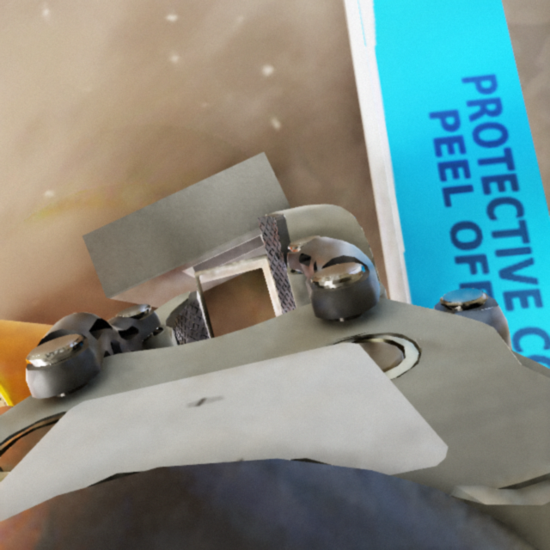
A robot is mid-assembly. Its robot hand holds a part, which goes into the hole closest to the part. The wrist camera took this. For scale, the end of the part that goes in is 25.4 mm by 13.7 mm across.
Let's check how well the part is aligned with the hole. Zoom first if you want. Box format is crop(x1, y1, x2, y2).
crop(140, 200, 290, 350)
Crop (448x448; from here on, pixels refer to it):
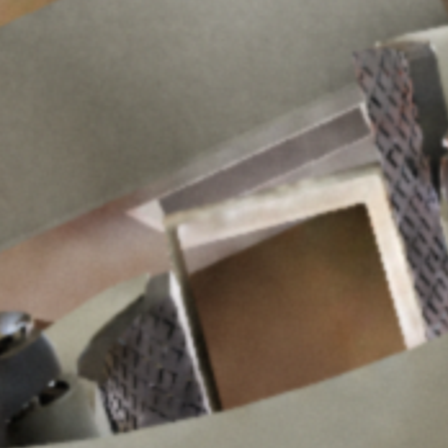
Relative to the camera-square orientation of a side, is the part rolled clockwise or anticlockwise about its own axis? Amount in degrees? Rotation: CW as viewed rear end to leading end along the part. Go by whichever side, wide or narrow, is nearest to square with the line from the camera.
clockwise, 5°
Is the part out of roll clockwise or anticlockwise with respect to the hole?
clockwise
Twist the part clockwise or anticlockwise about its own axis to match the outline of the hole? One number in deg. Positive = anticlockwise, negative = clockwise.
12
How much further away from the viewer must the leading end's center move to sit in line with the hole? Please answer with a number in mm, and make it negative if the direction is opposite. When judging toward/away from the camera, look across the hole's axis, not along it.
0.2
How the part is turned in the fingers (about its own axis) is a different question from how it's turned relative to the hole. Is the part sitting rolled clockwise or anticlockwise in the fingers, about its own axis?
clockwise
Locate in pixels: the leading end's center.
(273,200)
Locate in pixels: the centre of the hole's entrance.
(259,169)
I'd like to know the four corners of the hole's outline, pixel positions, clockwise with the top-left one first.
(135,209), (359,105), (372,133), (169,227)
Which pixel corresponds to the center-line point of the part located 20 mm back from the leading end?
(321,371)
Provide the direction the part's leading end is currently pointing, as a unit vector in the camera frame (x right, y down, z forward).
[-0.28, -0.94, 0.17]
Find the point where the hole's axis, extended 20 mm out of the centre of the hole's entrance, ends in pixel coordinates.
(331,330)
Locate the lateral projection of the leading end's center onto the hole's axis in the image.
(273,201)
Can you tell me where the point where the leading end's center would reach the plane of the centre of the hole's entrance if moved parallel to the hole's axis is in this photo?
(259,169)
